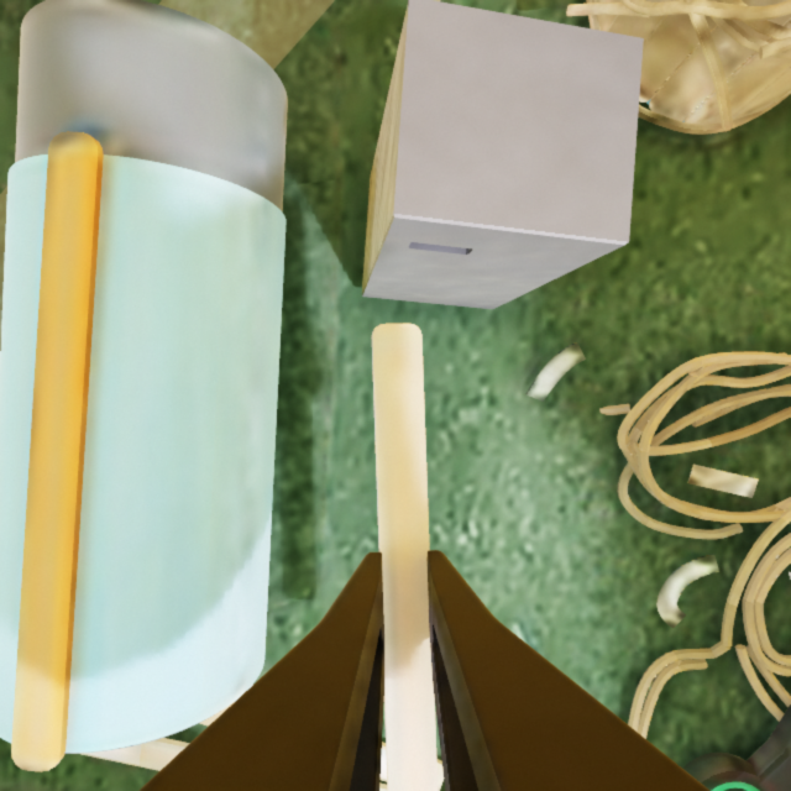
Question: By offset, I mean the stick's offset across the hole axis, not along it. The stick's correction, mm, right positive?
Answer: 8.2 mm
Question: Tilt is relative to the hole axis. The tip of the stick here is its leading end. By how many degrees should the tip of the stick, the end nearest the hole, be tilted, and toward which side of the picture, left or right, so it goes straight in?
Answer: 6° to the right
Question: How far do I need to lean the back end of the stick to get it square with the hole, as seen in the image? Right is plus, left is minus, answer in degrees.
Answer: -6°
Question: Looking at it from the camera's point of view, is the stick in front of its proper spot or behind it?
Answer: behind
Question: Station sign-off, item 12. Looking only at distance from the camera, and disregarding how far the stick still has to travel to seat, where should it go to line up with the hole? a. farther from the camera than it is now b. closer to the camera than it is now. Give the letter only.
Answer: b
